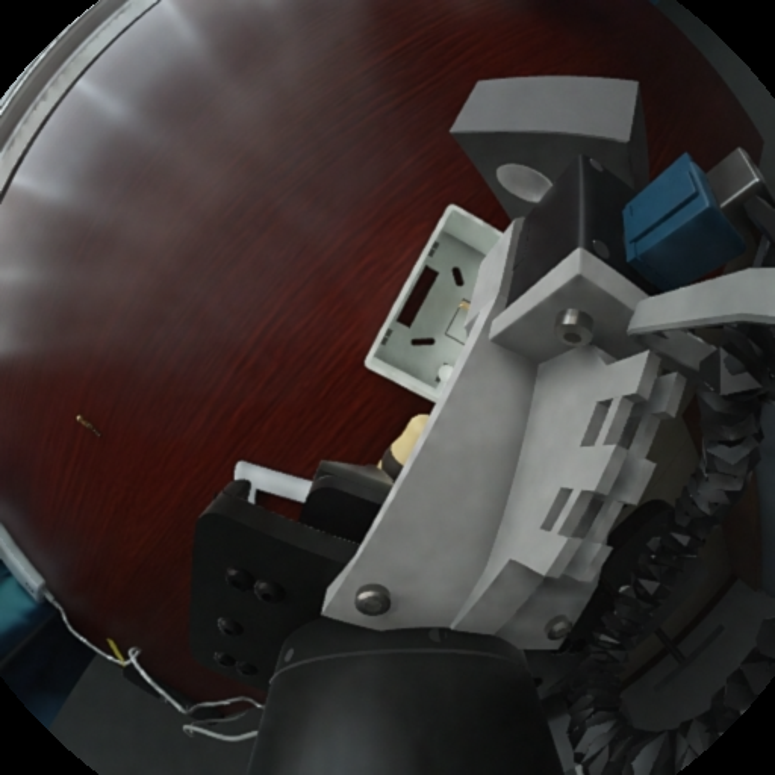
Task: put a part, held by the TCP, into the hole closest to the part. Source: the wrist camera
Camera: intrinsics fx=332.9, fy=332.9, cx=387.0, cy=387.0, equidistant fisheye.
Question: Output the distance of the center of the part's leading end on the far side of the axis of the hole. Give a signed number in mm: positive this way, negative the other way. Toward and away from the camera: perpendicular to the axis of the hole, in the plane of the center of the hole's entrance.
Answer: -0.1
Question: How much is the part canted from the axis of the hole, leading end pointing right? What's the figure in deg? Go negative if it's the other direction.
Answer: 2
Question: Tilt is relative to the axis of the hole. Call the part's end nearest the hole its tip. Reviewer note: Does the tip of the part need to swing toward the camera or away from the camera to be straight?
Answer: The tip needs to swing 14° away from the camera.
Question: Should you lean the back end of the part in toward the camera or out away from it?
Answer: toward
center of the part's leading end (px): (433, 420)
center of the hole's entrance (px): (525, 184)
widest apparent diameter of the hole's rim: 57 px
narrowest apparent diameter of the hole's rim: 29 px
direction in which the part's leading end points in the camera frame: [0.38, -0.84, -0.39]
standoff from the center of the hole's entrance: 111.5 mm
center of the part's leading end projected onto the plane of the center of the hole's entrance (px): (537, 189)
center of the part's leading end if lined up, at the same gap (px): (421, 414)
